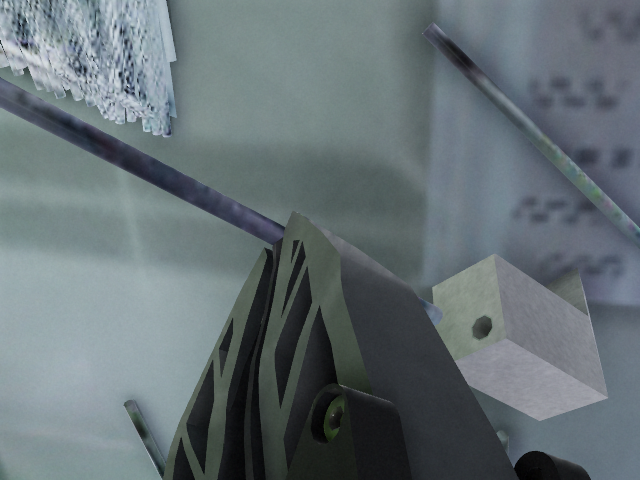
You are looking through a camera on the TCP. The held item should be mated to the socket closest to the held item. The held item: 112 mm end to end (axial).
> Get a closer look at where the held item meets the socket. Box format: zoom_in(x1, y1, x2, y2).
zoom_in(400, 280, 520, 400)
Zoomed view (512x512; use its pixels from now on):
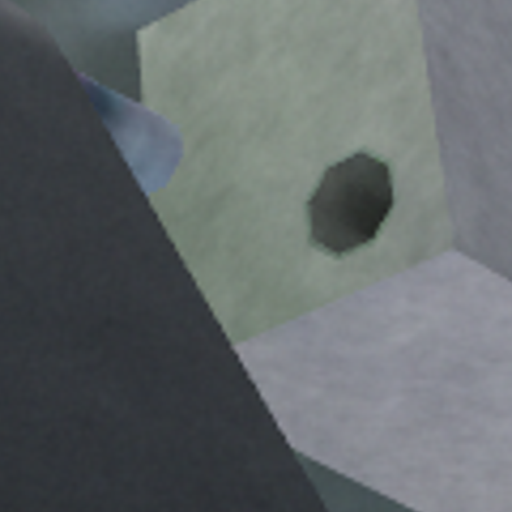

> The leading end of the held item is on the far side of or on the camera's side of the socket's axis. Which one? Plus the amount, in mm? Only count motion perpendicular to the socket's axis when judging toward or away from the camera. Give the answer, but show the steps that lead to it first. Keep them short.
Leading end at (152, 157), socket at (350, 202)
Gap along the axis ≈ 16.6 mm
Pushed straight in, it lands at (346, 266)
Its miss has a component of 28.5 px towards the camera
Scale that way ≈ 12.64 px/mm
Offset = 28.5 / 12.64 = 2.3 mm
Answer: Camera's side, 2.3 mm

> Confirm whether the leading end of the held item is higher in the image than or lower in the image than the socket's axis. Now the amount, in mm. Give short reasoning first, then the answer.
Leading end at (152, 157), socket at (350, 202)
Gap along the axis ≈ 16.6 mm
Pushed straight in, it lands at (346, 266)
Its miss has a component of 57.0 px down in the image
Scale that way ≈ 17.26 px/mm
Offset = 57.0 / 17.26 = 3.3 mm
Answer: Lower, 3.3 mm

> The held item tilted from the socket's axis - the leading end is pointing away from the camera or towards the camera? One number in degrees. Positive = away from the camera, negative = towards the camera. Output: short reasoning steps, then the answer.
Leading end at (152, 157)
10 mm back along its center line: (16, 87)
If it were straight, that would be at (25, 85)
The difference has a component of 6.8 px away from the camera
At about 11.68 px/mm, that's 6.8 / 11.68 = 0.6 mm
Its rear end leans asin(0.6 / 10) = 3° that way, so its leading end points towards the camera
Answer: -3

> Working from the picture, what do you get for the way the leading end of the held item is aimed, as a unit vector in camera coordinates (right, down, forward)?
[0.80, 0.42, 0.43]

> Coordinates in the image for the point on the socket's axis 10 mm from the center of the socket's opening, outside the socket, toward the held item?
(237, 136)
